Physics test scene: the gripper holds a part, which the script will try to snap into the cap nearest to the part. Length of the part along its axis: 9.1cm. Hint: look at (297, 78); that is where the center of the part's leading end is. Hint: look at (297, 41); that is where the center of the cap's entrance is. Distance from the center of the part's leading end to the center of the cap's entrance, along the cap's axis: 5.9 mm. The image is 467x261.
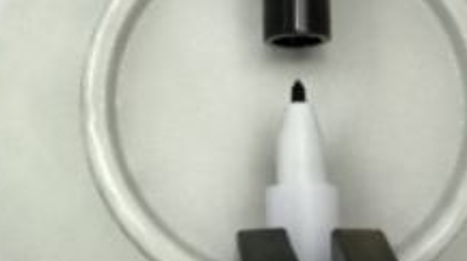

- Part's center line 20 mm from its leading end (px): (302, 215)
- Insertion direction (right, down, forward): [-0.01, -0.98, 0.18]
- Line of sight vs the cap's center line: 77°
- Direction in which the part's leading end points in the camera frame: [-0.01, -0.98, 0.20]
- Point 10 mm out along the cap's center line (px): (299, 107)
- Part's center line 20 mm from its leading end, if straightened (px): (301, 216)
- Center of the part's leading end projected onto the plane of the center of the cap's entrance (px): (296, 38)
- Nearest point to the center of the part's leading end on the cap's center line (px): (298, 80)
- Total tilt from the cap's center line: 1°
